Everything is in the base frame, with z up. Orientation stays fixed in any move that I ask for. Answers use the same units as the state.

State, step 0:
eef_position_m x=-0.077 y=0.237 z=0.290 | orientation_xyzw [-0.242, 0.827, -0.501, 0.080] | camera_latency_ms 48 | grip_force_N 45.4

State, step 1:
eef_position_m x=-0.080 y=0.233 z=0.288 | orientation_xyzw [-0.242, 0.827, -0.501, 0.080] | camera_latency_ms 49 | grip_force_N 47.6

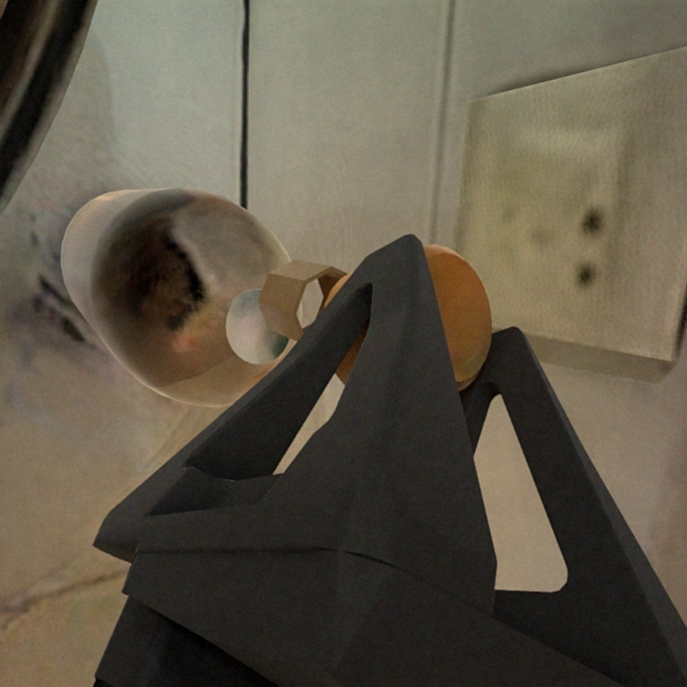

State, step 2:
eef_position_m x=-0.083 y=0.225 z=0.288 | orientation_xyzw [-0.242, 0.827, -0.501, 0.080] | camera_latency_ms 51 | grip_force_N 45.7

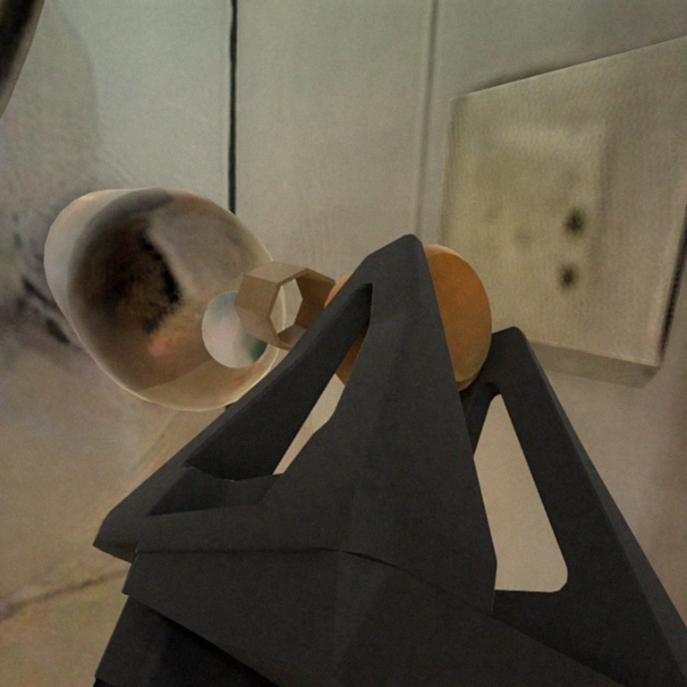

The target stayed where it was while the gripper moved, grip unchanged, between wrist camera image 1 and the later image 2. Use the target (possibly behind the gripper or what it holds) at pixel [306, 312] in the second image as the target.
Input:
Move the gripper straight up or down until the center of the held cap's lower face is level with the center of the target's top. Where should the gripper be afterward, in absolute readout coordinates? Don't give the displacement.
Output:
x=-0.083 y=0.225 z=0.254
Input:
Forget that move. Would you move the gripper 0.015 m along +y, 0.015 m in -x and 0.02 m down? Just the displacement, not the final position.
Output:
x=-0.015 y=0.015 z=-0.020
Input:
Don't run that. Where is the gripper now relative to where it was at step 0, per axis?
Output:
x=-0.006 y=-0.012 z=-0.002
